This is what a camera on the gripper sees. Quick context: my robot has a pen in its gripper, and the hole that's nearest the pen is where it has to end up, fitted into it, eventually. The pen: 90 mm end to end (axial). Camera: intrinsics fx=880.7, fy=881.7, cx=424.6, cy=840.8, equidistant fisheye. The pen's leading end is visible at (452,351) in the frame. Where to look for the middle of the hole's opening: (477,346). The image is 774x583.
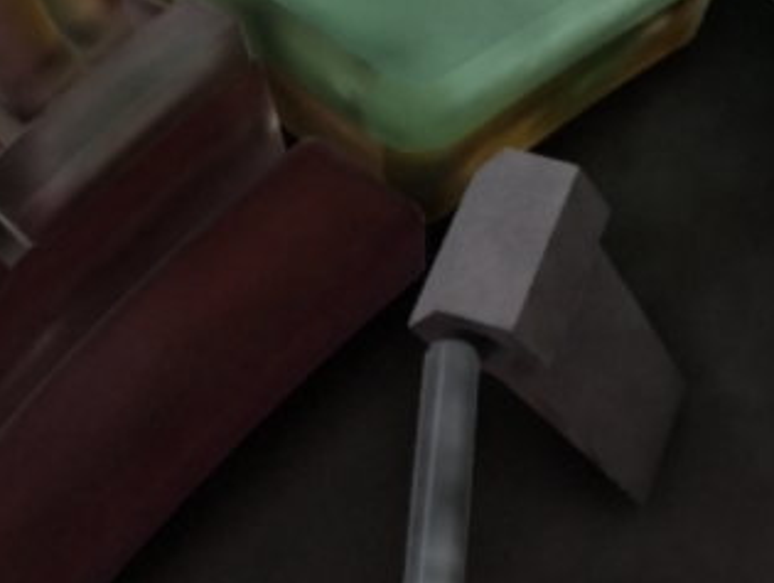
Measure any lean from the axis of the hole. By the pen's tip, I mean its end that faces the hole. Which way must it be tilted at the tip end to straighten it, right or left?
right
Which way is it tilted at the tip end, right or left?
left
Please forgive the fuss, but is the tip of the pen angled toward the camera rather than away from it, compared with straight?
No
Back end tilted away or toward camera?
toward
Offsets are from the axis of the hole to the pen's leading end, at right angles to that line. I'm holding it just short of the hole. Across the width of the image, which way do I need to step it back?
To the right.
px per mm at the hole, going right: 8.3
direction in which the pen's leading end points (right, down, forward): [0.08, -1.00, 0.04]
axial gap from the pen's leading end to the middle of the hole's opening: 1.8 mm
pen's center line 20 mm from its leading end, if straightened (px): (394,498)
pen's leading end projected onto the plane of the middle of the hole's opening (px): (457,339)
